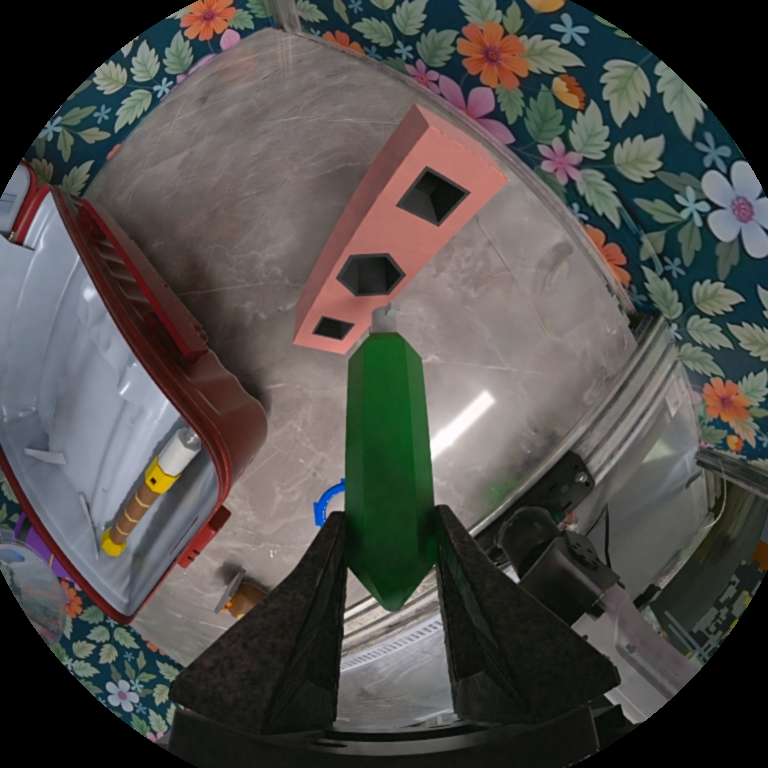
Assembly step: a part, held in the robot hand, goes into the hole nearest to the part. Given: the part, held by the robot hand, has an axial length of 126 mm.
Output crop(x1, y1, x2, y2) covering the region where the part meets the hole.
crop(160, 140, 590, 570)
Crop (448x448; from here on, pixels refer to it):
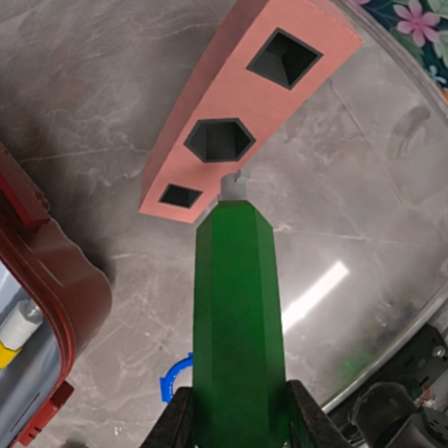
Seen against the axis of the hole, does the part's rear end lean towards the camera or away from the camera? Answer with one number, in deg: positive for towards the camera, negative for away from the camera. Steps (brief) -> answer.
If it were straight, the part would be seen about 53° from end-on
It's seen about 48° from end-on
Its rear end leans 53 - 48 = 5° towards the camera, so its leading end points away from the camera
Answer: 5
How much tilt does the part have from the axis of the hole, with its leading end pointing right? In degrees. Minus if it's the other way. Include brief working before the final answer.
Leading end at (233, 181)
50 mm back along its center line: (236, 280)
If it were straight, that would be at (238, 284)
The difference has a component of 2.7 px left
At about 2.58 px/mm, that's 2.7 / 2.58 = 1.0 mm
Its rear end leans asin(1.0 / 50) = 1° that way, so its leading end points right
Answer: 1
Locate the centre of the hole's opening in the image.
(219, 141)
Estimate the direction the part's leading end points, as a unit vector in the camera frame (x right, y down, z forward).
[-0.02, -0.88, 0.48]
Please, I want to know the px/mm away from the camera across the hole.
1.3
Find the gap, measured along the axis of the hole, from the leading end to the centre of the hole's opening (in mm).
24.3
